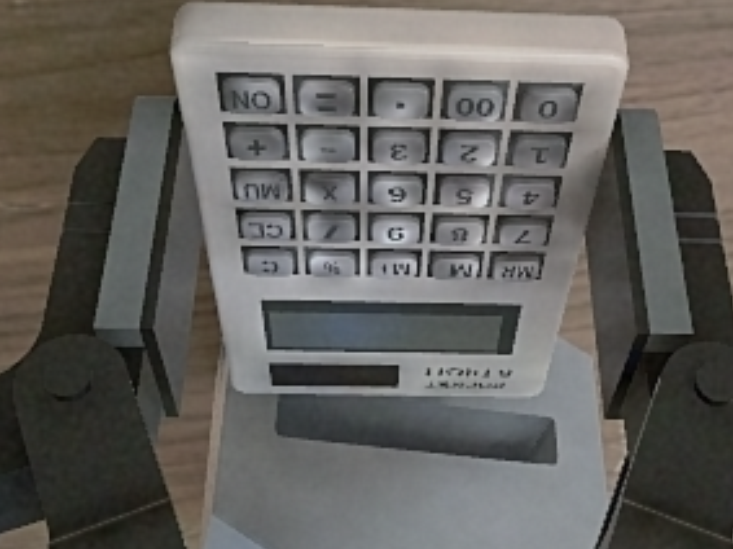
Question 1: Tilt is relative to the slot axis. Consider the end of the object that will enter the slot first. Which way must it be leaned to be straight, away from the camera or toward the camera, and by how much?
Toward the camera, 7°
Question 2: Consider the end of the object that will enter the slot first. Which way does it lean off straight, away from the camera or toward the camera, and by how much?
Away from the camera, 7°
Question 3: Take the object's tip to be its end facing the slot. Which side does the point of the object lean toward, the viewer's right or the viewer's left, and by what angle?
The viewer's right, 9°
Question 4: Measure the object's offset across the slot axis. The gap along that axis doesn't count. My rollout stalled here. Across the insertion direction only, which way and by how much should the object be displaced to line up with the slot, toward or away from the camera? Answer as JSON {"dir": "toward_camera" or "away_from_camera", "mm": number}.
{"dir": "away_from_camera", "mm": 10}
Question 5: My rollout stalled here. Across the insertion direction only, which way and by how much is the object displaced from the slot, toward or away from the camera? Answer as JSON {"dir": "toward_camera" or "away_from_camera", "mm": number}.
{"dir": "toward_camera", "mm": 10}
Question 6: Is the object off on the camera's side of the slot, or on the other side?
the camera's side
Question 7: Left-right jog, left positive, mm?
-9 mm
